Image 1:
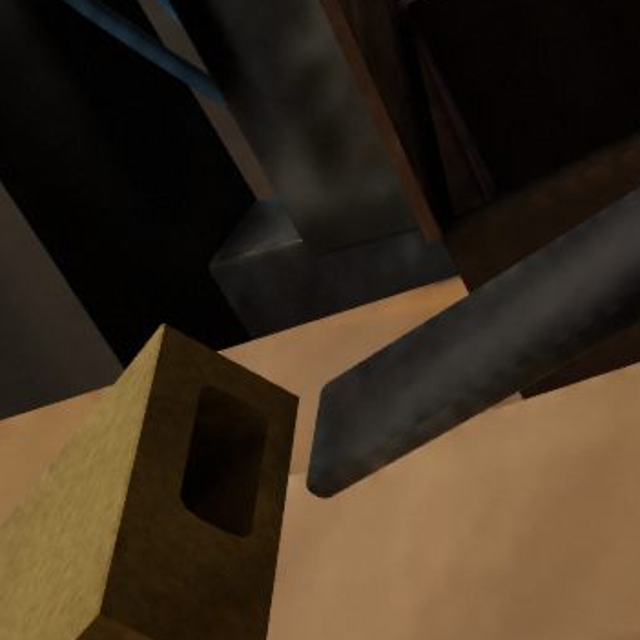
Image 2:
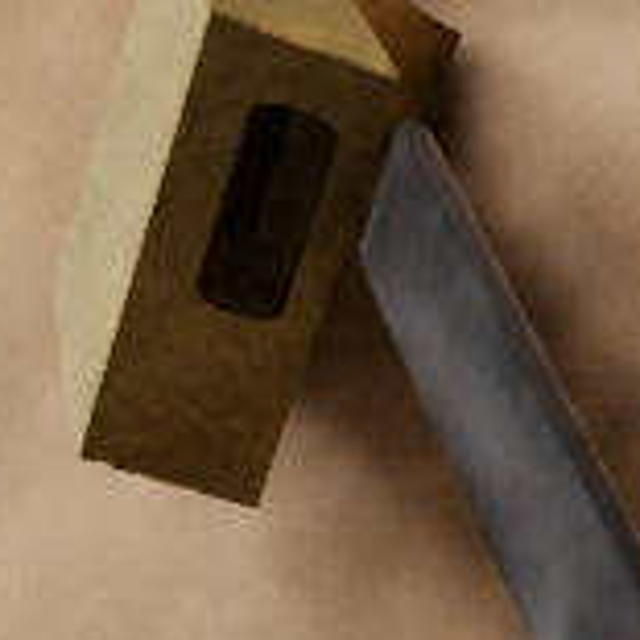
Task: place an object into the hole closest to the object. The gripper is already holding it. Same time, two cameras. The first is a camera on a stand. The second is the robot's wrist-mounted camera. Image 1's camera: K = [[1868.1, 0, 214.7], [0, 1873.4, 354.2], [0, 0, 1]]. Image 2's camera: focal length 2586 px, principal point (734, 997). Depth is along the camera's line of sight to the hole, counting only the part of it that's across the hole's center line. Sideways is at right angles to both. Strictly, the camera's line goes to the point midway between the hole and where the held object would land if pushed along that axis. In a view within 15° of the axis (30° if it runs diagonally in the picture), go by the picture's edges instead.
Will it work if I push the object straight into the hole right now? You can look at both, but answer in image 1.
Not yet. Swing the object's tail end 12.0° to the left and 5.6° further from the camera, pivoting on its leading end. Turn it 4.4° clockwise, as seen from its tail end. Move the object 5.7 mm to the left and 8.4 mm nearer to the camera. Then slide it straight in.
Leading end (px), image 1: (320, 443)
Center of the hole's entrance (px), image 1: (225, 459)
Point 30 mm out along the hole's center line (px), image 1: (408, 252)
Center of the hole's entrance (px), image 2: (266, 214)
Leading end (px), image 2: (390, 191)
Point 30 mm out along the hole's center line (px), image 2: (312, 334)
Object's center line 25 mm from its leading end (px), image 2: (469, 352)
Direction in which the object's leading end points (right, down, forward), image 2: [-0.33, -0.69, 0.65]
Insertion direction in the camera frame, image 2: [-0.26, -0.53, 0.81]
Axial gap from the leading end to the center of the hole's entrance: 2.6 mm
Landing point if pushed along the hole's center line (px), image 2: (386, 182)
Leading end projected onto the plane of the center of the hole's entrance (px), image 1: (306, 459)
